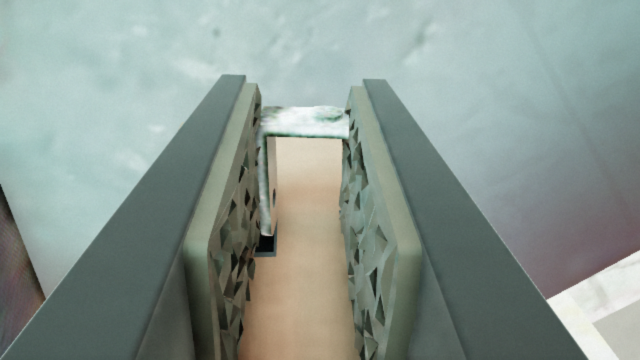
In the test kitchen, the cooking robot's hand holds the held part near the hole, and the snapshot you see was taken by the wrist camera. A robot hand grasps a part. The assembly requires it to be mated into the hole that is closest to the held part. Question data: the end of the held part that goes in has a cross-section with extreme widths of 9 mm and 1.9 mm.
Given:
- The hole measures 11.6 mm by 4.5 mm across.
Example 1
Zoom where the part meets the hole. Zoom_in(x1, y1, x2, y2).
zoom_in(140, 90, 340, 290)
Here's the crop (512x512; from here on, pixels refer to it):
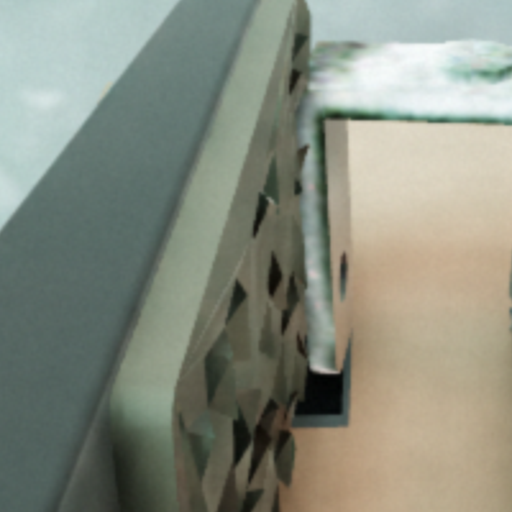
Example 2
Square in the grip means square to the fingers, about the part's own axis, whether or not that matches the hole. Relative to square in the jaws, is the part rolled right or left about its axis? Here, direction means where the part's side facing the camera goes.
Left
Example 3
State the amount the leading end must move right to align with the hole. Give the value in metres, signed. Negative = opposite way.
-0.002
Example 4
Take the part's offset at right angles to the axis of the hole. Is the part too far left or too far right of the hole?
right
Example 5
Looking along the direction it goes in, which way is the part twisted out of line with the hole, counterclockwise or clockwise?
It's twisted 7° clockwise out of line.
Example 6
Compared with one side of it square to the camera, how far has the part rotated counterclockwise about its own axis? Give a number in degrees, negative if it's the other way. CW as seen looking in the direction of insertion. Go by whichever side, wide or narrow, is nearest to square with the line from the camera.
-10
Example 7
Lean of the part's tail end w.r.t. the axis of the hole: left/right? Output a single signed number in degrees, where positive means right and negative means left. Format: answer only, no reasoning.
0
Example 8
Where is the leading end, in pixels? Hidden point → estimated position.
(333, 348)
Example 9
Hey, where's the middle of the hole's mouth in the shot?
(312, 366)
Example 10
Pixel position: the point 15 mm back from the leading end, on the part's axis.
(324, 164)
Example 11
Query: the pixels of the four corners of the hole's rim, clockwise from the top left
(287, 323), (345, 321), (341, 414), (275, 416)
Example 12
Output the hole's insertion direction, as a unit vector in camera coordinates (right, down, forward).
[-0.01, 0.87, 0.49]
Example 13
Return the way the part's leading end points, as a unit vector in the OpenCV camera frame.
[-0.01, 0.88, 0.48]
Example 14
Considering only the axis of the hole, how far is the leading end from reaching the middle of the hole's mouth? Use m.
0.001 m
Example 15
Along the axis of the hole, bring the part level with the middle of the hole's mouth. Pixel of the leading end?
(334, 363)
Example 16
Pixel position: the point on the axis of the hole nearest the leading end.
(311, 350)
